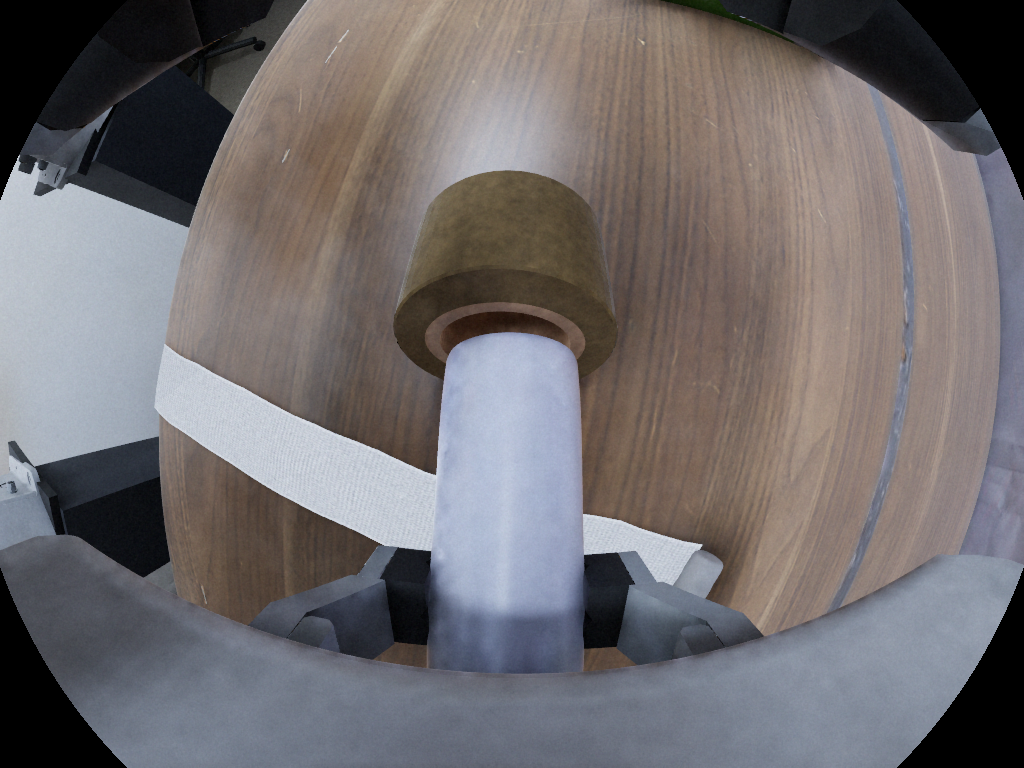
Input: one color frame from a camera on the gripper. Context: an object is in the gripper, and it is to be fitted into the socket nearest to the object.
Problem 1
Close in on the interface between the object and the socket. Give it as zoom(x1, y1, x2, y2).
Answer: zoom(310, 150, 860, 700)
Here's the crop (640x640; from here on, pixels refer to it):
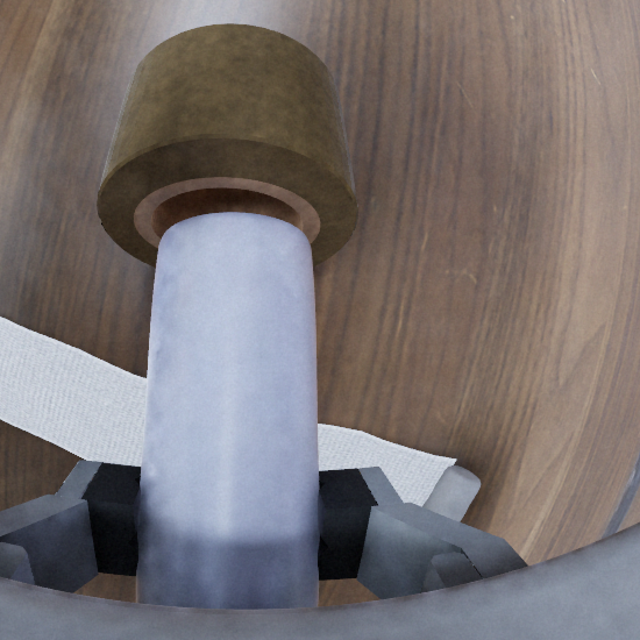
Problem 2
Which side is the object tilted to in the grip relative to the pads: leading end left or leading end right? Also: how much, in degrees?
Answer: 0°
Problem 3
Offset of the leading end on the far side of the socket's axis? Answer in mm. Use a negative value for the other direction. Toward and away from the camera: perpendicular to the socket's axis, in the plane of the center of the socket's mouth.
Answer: 0.6
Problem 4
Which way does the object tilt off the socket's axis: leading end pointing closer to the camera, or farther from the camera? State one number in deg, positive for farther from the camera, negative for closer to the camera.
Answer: -1
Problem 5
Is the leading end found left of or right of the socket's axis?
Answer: right
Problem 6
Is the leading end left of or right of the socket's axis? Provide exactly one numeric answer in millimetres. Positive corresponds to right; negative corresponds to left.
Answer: 2.2
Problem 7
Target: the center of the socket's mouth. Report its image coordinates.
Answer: (226, 227)
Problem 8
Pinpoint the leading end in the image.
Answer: (235, 245)
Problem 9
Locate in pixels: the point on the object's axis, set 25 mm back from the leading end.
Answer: (232, 350)
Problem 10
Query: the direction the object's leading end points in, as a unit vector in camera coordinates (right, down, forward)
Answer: [0.02, -0.90, 0.43]
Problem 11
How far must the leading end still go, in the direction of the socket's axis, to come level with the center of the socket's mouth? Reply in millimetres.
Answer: 4.3 mm
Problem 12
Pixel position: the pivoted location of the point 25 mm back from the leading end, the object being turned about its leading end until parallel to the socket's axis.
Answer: (231, 349)
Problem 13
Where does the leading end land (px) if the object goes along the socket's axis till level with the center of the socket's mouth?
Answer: (235, 229)
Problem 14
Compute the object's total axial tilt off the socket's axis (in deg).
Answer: 1
